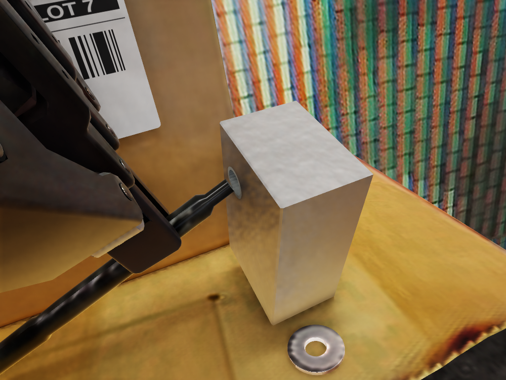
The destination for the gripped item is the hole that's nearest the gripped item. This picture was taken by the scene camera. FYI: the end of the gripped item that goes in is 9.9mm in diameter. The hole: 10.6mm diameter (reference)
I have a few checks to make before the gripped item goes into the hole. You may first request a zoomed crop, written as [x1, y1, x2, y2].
[170, 130, 270, 230]
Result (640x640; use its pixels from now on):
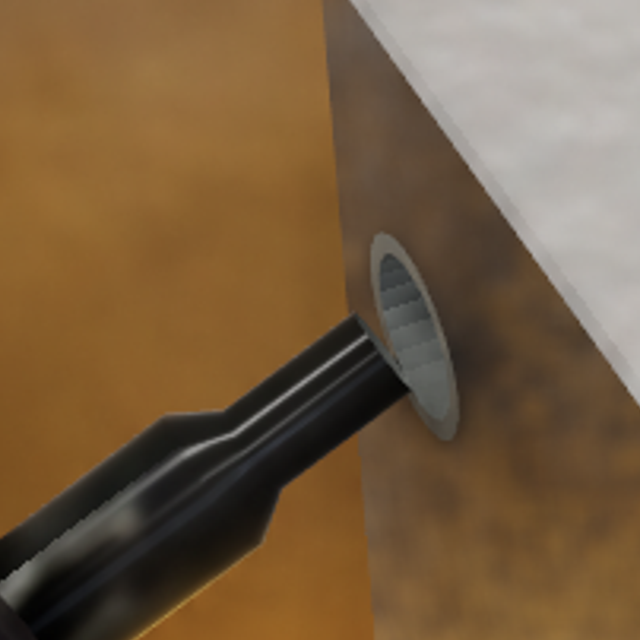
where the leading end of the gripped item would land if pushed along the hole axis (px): [413, 340]
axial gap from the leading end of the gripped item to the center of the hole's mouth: 2.0 mm
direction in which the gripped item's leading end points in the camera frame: [0.80, -0.60, -0.04]
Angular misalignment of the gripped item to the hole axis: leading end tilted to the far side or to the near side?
near side
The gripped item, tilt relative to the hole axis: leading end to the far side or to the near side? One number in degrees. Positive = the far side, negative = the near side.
-19
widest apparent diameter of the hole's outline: 175 px
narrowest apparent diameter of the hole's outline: 46 px
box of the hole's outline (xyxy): [378, 253, 449, 419]
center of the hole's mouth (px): [413, 337]
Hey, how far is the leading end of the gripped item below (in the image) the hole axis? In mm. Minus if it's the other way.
0.2
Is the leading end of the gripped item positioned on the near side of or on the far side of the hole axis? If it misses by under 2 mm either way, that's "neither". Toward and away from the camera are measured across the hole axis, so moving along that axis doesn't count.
neither
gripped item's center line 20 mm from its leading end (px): [123, 547]
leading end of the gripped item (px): [383, 350]
